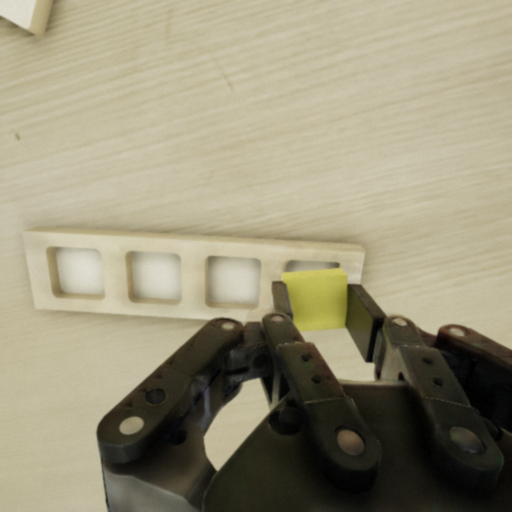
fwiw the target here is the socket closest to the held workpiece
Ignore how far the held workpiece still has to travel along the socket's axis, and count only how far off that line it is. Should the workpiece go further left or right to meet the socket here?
right
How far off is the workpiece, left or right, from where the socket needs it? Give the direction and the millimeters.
1.3 mm left
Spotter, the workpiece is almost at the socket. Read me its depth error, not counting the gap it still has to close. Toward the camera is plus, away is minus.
+9.9 mm
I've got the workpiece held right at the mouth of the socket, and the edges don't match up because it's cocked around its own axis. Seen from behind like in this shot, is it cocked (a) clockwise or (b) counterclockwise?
b
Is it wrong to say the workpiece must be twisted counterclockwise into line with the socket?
Yes
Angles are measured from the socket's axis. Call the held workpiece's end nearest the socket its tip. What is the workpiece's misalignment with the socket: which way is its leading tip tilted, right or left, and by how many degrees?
Left, 4 degrees
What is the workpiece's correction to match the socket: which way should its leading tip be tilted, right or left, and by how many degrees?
Right, 4 degrees
